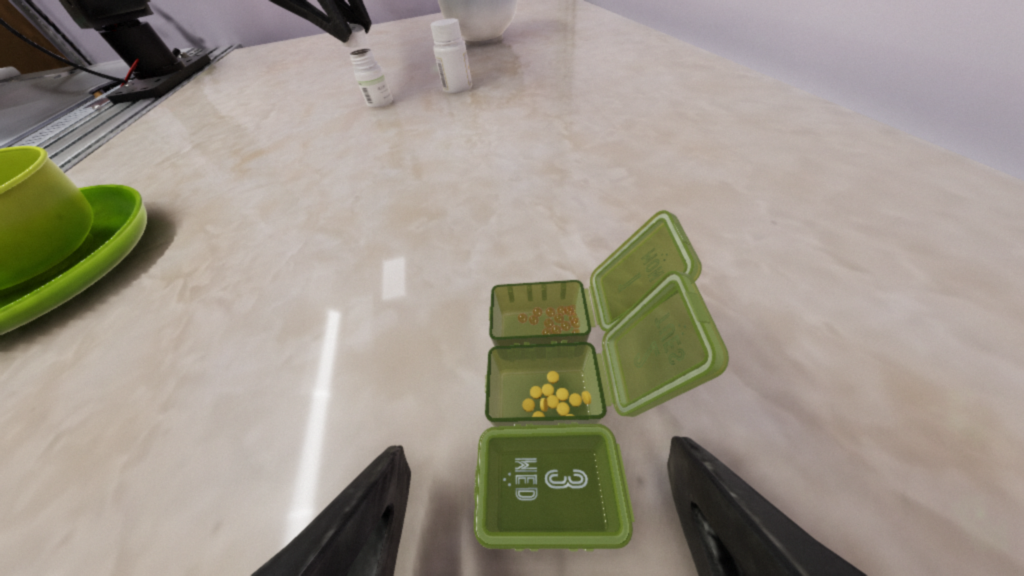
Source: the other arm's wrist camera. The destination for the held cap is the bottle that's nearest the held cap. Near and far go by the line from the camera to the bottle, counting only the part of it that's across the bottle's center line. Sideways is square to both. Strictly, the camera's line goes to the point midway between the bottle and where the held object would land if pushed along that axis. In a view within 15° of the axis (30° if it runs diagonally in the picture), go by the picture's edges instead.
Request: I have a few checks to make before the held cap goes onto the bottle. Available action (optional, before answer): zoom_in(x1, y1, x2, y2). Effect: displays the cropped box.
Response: zoom_in(300, 0, 400, 100)
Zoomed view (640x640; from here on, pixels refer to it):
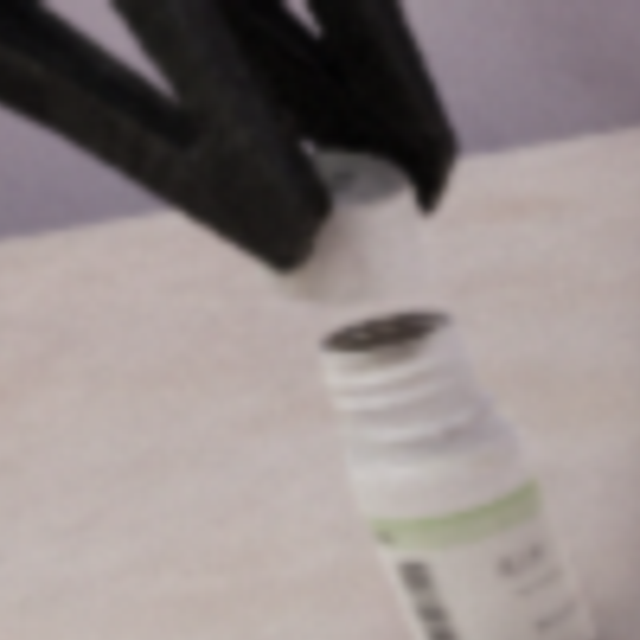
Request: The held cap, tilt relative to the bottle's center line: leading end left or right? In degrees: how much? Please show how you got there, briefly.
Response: Leading end at (348, 272)
10 mm back along its center line: (324, 191)
If it were straight, that would be at (315, 190)
The difference has a component of 7.6 px right
At about 6.75 px/mm, that's 7.6 / 6.75 = 1.1 mm
Its top leans asin(1.1 / 10) = 6° that way, so its leading end points left
Answer: Left, 6 deg
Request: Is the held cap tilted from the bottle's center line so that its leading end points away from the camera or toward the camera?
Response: Away
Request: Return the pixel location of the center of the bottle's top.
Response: (385, 332)
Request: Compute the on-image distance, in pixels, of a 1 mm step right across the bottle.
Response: 6.5
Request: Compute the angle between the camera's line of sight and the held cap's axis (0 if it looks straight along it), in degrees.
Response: 73 deg
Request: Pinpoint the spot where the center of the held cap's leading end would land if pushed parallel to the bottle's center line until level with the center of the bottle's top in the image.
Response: (372, 331)
